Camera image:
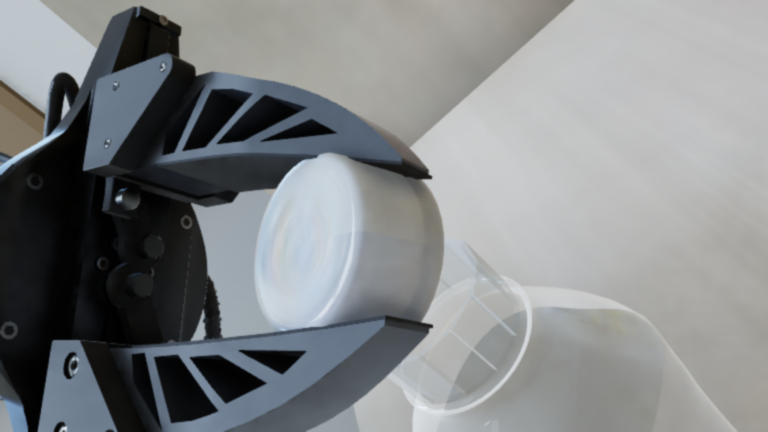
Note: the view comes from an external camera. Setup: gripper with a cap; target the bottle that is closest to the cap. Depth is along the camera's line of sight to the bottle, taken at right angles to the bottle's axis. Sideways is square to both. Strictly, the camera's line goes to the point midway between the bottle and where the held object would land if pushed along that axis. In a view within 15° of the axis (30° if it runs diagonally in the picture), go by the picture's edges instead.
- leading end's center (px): [379, 260]
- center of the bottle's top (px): [413, 299]
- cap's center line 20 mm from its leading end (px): [304, 244]
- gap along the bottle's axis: 14.5 mm
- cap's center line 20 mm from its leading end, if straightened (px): [316, 205]
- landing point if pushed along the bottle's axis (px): [420, 296]
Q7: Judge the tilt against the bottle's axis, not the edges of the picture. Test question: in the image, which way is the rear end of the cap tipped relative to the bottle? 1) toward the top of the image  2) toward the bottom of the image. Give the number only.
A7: 2
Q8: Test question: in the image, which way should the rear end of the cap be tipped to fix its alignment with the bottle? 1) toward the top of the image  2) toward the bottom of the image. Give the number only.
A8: 1
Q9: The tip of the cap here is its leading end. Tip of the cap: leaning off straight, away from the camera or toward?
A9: Away
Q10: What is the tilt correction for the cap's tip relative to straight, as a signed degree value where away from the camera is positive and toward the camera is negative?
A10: -11.6°
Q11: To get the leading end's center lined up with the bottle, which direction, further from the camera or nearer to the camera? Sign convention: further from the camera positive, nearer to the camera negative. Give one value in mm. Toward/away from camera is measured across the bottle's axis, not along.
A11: 1.4
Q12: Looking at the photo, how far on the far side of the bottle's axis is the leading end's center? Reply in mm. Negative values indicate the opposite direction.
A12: -1.4
